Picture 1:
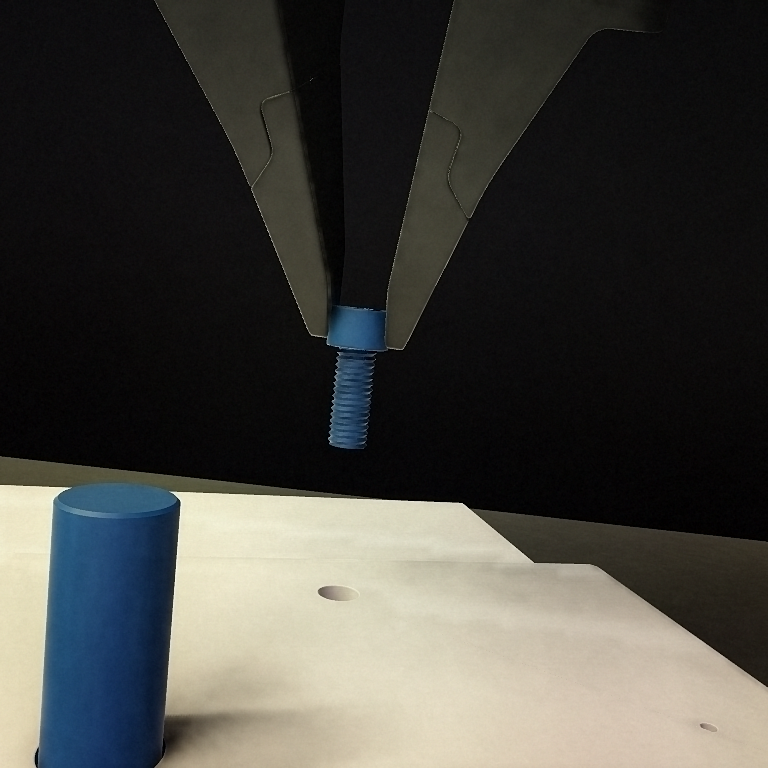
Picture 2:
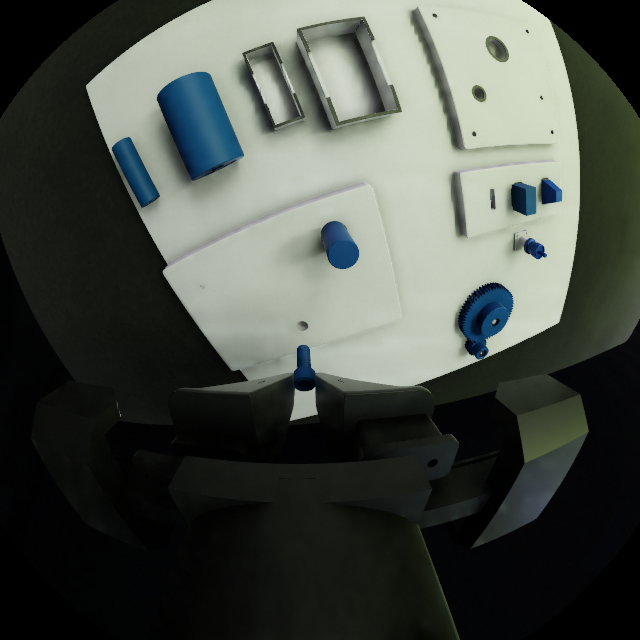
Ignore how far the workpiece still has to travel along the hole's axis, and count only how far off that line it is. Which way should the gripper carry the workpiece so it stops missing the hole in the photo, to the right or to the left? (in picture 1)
It should carry it to the right.
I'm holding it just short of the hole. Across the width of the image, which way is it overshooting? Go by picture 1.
To the left.
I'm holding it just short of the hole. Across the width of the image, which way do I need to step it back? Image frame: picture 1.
To the right.
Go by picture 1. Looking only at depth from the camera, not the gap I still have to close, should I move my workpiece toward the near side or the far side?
Toward the far side.
